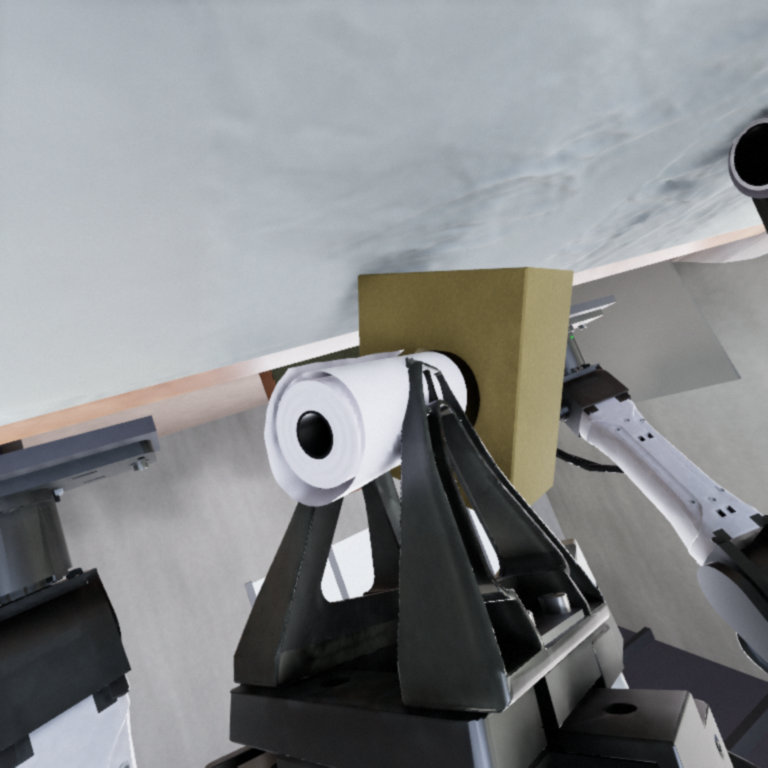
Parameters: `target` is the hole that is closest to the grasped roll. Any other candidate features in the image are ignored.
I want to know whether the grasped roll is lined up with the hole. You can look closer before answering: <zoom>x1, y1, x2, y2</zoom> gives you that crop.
<zoom>250, 220, 550, 520</zoom>
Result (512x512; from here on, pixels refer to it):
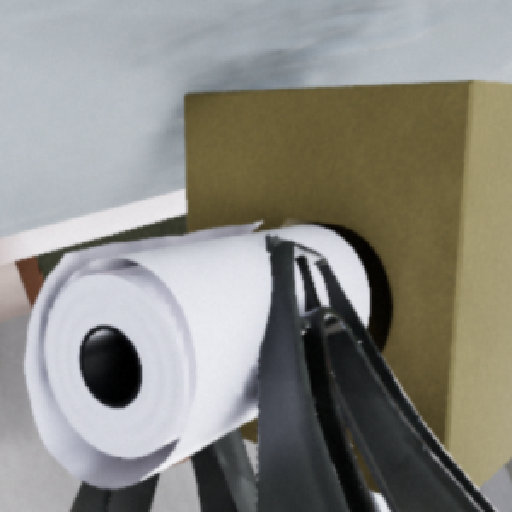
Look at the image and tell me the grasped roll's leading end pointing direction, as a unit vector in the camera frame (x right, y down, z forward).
[0.55, -0.14, 0.82]
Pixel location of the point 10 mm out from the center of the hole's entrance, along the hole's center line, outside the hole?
[286, 318]
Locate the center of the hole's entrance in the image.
[314, 309]
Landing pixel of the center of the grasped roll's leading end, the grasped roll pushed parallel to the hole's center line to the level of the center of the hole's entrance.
[310, 300]
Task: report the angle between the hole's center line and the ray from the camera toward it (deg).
39
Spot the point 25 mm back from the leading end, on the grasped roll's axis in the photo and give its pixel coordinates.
[224, 330]
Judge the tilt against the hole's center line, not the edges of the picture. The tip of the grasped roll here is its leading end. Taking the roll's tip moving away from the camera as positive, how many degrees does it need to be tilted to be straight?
-10°
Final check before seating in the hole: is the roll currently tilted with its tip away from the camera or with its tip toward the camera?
It is tilted with its tip 10° away from the camera.
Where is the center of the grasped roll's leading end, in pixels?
[290, 306]
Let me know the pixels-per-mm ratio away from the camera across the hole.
3.6
